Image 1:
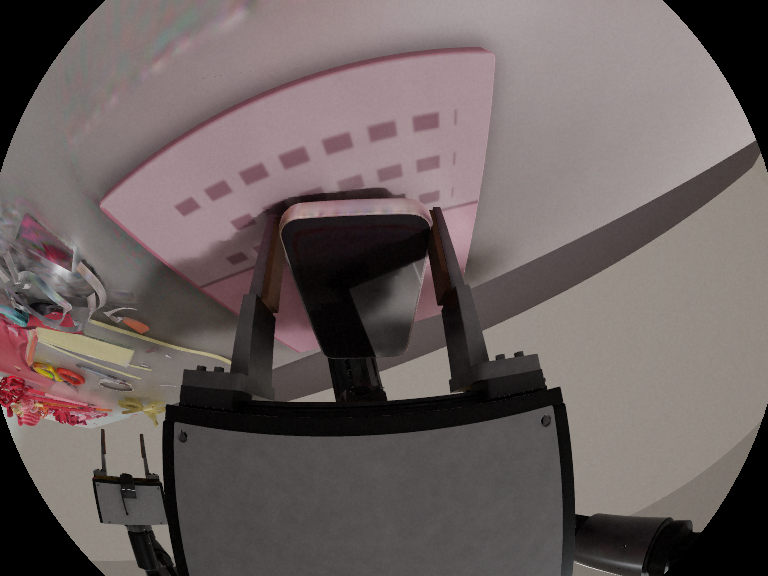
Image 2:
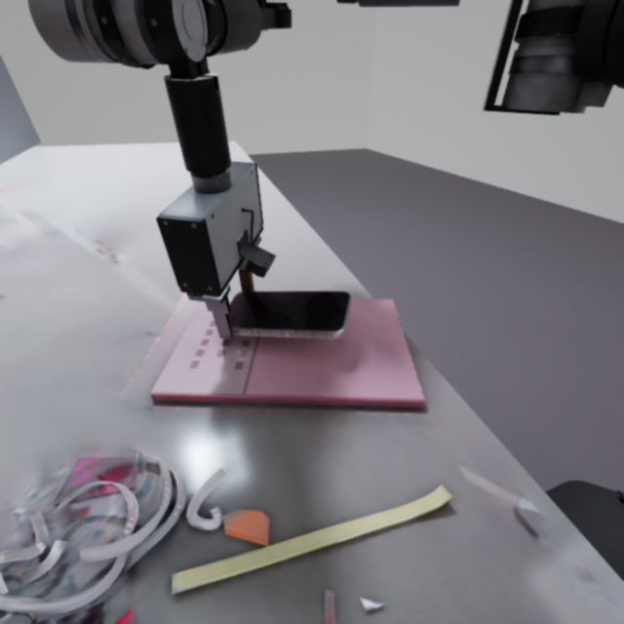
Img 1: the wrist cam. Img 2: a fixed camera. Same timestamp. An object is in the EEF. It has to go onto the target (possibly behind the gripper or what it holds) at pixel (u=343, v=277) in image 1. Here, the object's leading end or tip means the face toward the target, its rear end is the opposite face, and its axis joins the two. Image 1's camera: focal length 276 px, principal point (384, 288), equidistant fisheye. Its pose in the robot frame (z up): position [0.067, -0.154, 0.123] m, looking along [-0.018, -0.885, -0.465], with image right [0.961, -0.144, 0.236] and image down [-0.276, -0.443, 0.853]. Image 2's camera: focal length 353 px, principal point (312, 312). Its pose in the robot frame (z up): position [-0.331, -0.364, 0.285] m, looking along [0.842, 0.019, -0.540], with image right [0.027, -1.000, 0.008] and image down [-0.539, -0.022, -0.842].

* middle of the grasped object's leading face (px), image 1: (360, 296)
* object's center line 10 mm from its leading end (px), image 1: (361, 308)
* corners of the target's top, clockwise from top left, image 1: (95, 206), (497, 51), (456, 309), (298, 353)
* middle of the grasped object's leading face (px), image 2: (286, 316)
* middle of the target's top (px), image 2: (293, 337)
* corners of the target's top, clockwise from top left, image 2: (204, 294), (392, 298), (426, 402), (148, 394)
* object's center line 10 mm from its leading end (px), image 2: (284, 310)
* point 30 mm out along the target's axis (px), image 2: (293, 318)
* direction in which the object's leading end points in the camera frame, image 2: [0.16, 0.75, 0.64]
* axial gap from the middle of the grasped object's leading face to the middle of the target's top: 25 mm
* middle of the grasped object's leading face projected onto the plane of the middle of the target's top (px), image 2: (287, 332)
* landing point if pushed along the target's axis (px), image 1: (354, 267)

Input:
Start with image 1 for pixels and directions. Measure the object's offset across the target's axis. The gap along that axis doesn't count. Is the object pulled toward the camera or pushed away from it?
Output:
pulled

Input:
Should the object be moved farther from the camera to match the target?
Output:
Yes

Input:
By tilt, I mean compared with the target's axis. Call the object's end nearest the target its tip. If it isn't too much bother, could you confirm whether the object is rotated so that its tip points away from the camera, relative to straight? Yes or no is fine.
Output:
Yes

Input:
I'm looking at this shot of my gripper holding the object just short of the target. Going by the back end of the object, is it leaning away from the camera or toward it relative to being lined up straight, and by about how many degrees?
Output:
Toward the camera, 8°

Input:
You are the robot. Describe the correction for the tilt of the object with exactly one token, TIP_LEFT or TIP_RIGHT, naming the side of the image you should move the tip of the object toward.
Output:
TIP_LEFT

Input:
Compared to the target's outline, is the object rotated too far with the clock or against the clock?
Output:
with

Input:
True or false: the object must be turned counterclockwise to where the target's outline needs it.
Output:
True

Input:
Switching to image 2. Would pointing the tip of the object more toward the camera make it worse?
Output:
No

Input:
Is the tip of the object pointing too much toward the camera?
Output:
No
